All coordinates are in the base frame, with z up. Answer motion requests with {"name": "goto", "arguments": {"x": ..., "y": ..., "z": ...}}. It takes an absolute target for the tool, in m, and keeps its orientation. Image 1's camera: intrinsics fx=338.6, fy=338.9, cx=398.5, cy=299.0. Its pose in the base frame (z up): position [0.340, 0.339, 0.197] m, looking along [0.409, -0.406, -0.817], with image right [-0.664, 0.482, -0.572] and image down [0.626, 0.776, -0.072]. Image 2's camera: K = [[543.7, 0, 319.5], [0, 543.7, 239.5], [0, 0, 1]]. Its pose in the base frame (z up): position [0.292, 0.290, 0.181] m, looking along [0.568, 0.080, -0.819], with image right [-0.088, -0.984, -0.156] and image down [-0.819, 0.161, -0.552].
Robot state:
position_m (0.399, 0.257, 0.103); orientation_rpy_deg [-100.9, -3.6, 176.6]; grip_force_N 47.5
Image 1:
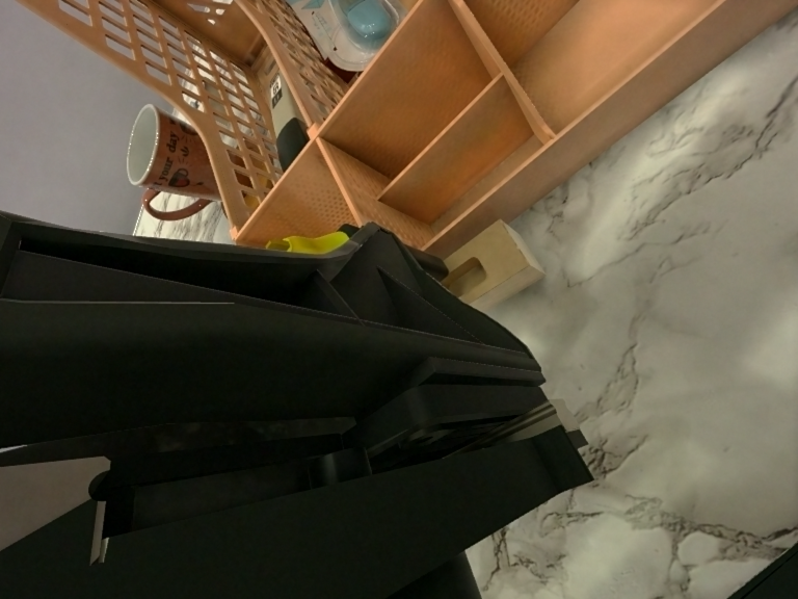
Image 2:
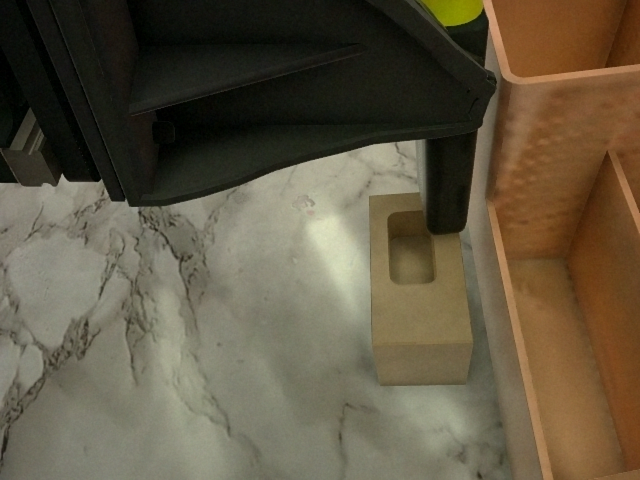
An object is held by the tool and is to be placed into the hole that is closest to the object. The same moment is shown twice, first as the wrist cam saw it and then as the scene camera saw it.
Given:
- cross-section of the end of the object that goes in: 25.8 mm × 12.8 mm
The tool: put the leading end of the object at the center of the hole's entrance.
{"name": "goto", "arguments": {"x": 0.386, "y": 0.269, "z": 0.102}}
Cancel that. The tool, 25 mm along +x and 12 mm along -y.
{"name": "goto", "arguments": {"x": 0.424, "y": 0.245, "z": 0.103}}
